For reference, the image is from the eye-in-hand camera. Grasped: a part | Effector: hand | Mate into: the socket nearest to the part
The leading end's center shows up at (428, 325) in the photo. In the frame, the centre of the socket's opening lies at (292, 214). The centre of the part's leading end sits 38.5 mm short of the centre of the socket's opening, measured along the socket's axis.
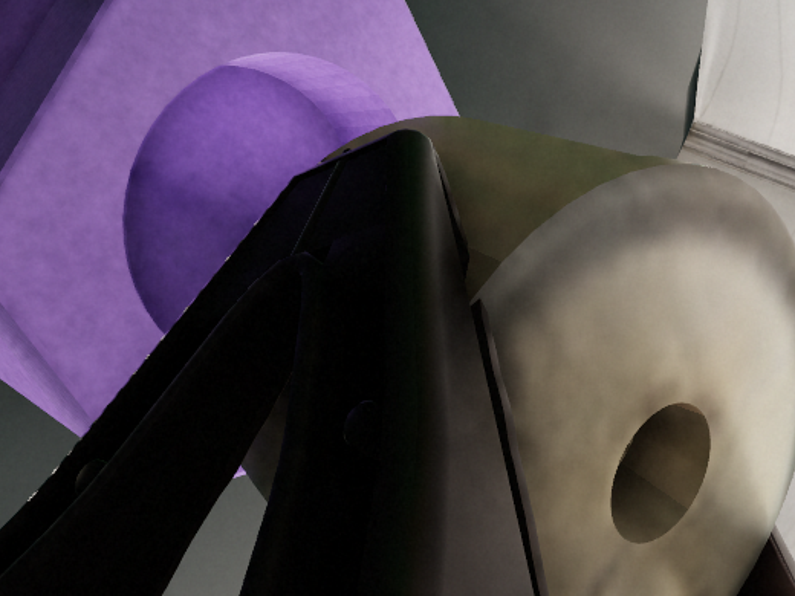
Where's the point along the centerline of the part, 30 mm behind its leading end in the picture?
(609, 438)
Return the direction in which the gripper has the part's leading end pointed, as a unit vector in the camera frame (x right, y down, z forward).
[-0.59, -0.17, 0.79]
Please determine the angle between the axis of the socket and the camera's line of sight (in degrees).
28.7°
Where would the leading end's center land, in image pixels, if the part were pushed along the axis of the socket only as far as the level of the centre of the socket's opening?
(273, 288)
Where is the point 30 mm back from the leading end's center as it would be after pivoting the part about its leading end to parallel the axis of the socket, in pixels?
(633, 374)
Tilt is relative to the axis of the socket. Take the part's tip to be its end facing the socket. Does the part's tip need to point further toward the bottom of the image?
Yes
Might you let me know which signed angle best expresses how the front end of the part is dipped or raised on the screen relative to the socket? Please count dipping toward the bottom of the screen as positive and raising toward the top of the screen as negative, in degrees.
-11.1°
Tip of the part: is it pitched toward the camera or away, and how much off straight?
Away, 3.0°
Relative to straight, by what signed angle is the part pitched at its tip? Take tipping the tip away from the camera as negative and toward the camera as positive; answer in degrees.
-3.0°
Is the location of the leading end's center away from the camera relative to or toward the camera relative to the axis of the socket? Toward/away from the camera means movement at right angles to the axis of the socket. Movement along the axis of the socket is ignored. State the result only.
toward
